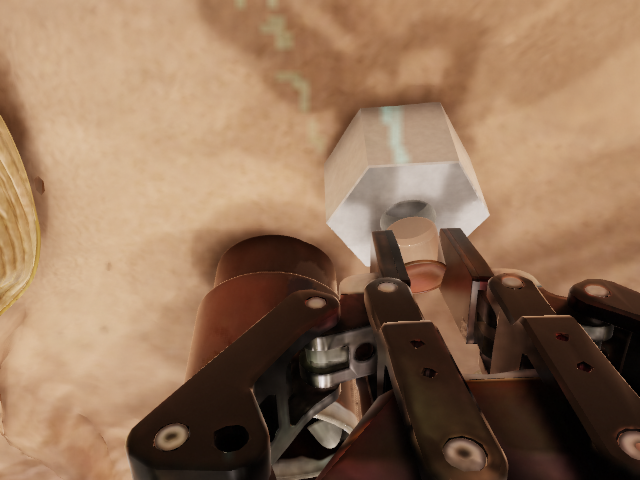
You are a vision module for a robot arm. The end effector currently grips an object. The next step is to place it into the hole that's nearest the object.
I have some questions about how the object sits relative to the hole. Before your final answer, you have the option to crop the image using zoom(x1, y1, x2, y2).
zoom(330, 170, 470, 310)
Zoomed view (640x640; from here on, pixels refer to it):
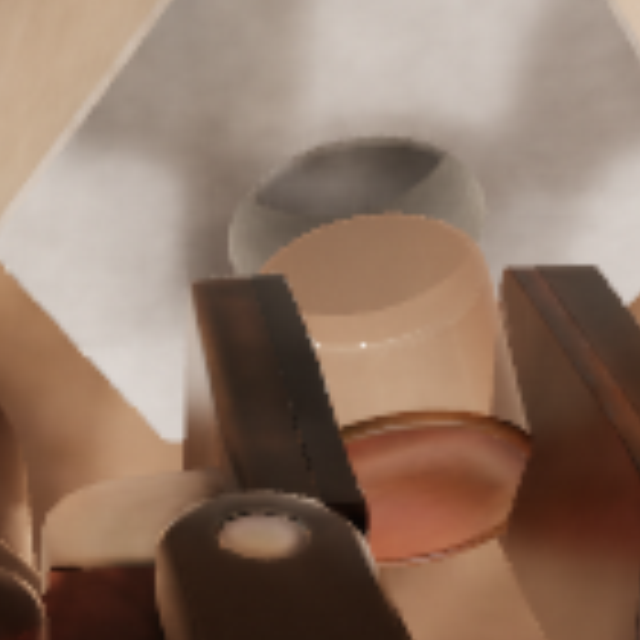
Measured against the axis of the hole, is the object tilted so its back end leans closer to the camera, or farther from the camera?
farther
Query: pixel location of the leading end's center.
(365, 282)
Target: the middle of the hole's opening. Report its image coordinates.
(356, 229)
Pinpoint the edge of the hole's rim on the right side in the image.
(485, 204)
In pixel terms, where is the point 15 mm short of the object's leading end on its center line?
(396, 446)
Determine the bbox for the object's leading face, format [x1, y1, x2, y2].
[247, 208, 486, 351]
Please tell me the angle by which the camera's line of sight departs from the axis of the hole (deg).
46°
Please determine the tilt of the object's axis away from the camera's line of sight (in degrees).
54°
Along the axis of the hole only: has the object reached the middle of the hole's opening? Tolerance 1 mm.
no
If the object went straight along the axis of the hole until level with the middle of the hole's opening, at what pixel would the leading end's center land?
(355, 229)
